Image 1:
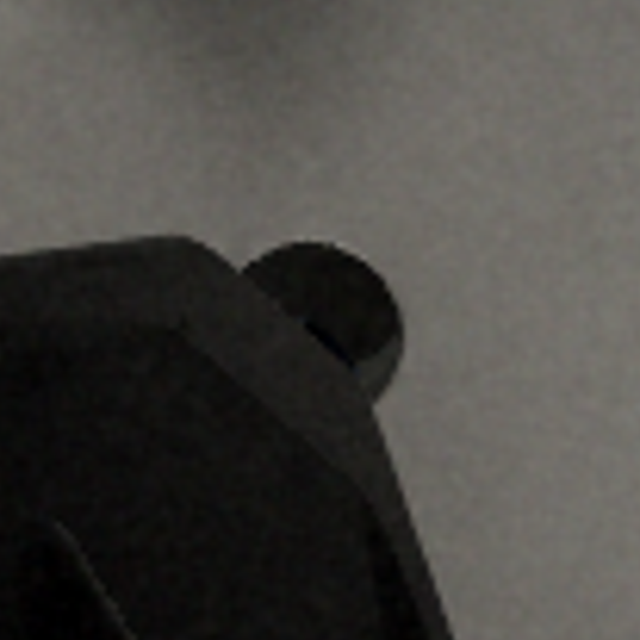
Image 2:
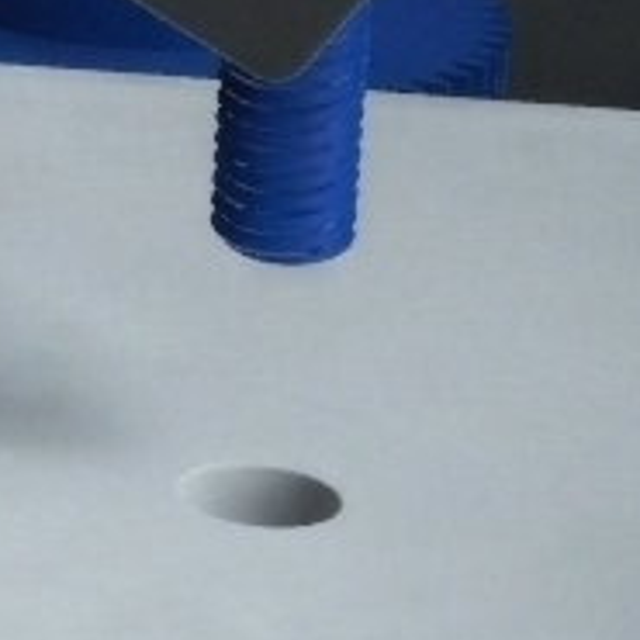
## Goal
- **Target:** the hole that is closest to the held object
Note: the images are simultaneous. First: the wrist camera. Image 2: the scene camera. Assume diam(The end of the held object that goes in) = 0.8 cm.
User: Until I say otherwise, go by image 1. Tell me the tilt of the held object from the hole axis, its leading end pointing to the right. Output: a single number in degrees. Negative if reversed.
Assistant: 9
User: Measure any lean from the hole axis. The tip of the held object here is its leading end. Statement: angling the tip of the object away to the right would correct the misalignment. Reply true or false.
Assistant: false
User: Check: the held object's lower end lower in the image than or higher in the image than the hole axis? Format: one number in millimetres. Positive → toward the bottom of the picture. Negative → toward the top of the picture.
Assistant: -0.3
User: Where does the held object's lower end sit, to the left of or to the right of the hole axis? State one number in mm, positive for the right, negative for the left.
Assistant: -0.3
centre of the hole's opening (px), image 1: [308, 334]
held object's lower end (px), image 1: [277, 398]
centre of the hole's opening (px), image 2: [260, 493]
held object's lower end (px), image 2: [282, 231]
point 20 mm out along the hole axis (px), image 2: [298, 160]
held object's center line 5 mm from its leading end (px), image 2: [287, 152]
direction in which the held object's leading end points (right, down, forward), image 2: [-0.01, 0.85, 0.53]
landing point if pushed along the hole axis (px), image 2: [252, 493]
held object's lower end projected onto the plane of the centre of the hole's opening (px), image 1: [301, 328]
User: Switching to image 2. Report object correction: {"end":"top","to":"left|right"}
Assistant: {"end":"top","to":"right"}
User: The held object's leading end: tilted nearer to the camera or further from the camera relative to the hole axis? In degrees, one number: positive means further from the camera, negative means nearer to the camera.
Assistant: 10
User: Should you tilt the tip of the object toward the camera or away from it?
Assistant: toward
